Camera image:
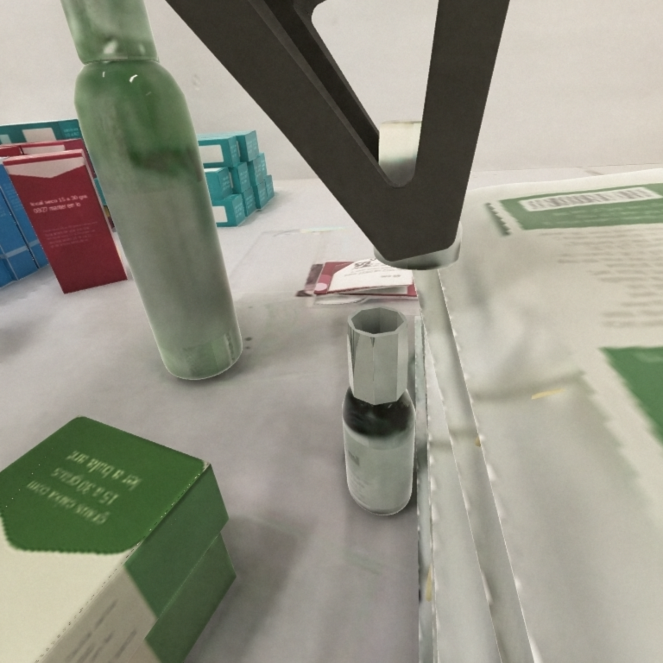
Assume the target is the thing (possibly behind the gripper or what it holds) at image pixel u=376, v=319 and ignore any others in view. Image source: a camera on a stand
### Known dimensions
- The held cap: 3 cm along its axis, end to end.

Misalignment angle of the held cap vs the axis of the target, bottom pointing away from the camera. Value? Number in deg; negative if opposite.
-2
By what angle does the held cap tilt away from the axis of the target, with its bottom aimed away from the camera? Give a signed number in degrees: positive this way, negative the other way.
-2
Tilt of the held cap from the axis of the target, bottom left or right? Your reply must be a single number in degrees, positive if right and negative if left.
0
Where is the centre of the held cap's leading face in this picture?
[415, 256]
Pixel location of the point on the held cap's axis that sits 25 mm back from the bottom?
[420, 143]
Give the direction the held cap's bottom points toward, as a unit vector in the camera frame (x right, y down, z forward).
[0.06, 0.87, 0.49]
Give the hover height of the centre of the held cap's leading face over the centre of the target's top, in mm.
18.6 mm
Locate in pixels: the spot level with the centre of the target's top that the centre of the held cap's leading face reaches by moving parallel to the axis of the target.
[412, 321]
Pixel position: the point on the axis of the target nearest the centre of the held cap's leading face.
[376, 255]
